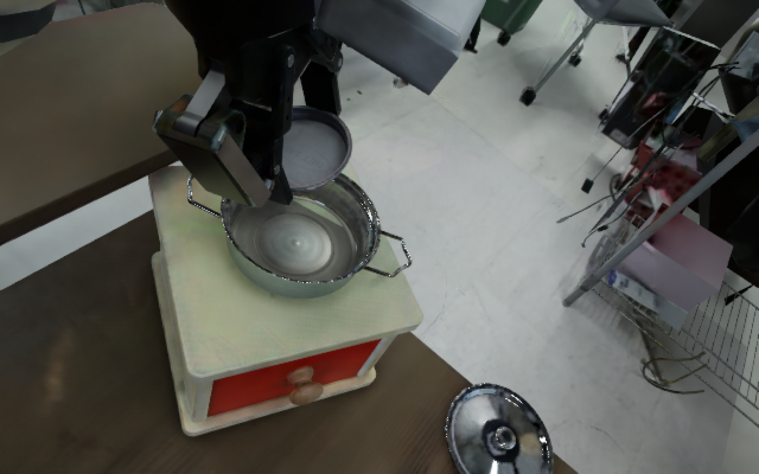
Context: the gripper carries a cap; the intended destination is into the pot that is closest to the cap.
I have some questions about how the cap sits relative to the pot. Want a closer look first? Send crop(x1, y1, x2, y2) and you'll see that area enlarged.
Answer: crop(160, 20, 510, 370)
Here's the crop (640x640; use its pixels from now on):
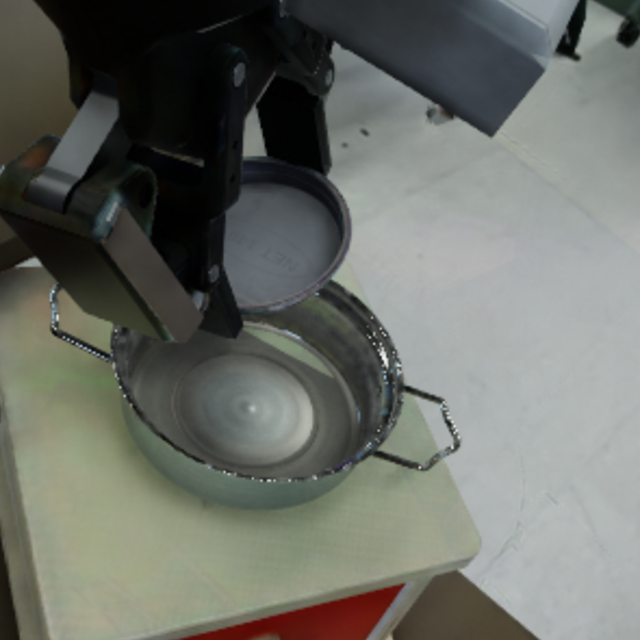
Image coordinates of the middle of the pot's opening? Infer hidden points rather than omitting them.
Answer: [264, 356]
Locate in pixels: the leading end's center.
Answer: [255, 246]
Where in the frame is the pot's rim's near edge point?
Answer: [232, 470]
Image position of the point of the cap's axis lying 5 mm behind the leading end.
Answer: [253, 236]
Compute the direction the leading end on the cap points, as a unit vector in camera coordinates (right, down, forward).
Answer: [0.00, 0.50, 0.87]
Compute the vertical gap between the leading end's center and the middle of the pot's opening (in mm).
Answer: 19.0 mm
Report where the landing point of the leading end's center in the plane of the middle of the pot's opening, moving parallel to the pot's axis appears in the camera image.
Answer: [245, 284]
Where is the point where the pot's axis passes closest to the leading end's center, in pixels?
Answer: [277, 319]
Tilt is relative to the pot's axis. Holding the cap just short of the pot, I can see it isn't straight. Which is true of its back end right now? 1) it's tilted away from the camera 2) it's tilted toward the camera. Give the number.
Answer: 2
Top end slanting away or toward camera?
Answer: toward
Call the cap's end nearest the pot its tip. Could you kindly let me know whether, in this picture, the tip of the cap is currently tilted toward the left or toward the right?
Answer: The tip is tilted toward the right.
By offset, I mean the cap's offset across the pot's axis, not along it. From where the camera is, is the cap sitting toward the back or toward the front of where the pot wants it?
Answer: back
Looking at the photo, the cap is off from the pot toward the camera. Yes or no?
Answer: No
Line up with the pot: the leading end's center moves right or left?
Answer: right
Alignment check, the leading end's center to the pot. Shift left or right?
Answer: right
